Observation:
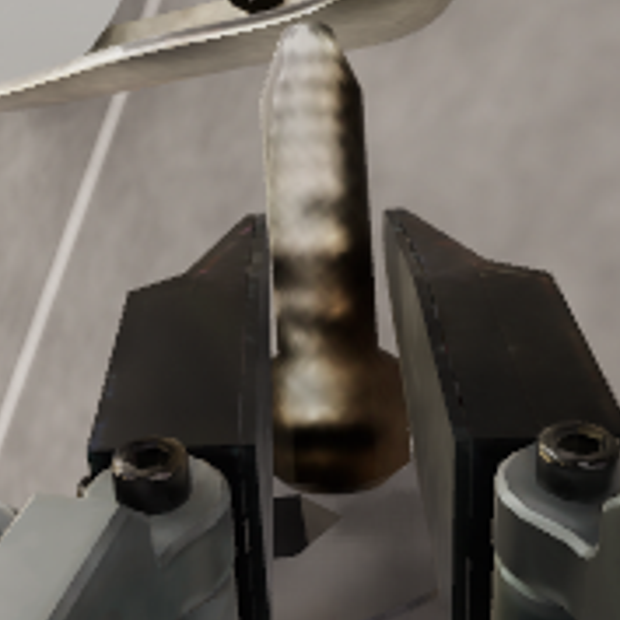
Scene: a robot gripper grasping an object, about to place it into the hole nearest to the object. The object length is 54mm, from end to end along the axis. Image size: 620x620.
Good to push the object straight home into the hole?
Not yet. Swing the object's back end 6° left and 5° closer to the camera, pivoting on its leading end. Move the object 11 mm left and 1 mm farther from the camera. Then slide it straight in.
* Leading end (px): [336, 485]
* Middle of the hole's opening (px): [253, 528]
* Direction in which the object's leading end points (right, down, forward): [0.07, 0.99, 0.07]
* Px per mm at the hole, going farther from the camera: 3.1
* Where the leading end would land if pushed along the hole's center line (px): [342, 518]
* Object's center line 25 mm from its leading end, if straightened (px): [302, 282]
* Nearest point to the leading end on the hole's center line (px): [247, 495]
